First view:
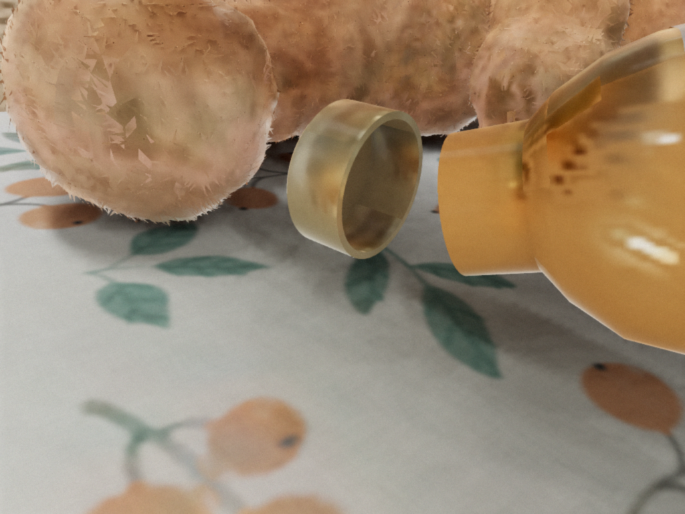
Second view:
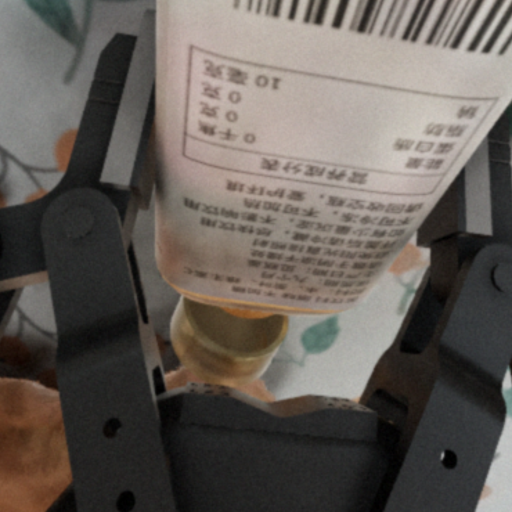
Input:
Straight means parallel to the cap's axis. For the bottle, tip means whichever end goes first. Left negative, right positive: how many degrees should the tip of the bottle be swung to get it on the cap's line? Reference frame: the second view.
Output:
-4°
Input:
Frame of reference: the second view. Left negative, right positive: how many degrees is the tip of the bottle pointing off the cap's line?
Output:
4°
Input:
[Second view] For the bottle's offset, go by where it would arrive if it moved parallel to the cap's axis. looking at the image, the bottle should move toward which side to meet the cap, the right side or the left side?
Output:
the right side
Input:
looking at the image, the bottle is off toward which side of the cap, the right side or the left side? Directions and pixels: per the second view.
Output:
the left side
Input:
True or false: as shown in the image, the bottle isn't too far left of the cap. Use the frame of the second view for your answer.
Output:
False
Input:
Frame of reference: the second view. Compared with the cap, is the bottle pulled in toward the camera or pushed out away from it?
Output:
Pulled in
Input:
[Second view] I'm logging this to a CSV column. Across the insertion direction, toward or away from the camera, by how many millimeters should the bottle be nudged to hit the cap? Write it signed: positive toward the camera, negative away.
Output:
-1.9
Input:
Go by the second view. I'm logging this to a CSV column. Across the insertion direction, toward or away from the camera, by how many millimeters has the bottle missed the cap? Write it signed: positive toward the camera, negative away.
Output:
1.9
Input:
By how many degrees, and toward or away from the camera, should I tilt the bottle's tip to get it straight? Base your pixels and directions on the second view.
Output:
23 degrees, toward the camera.
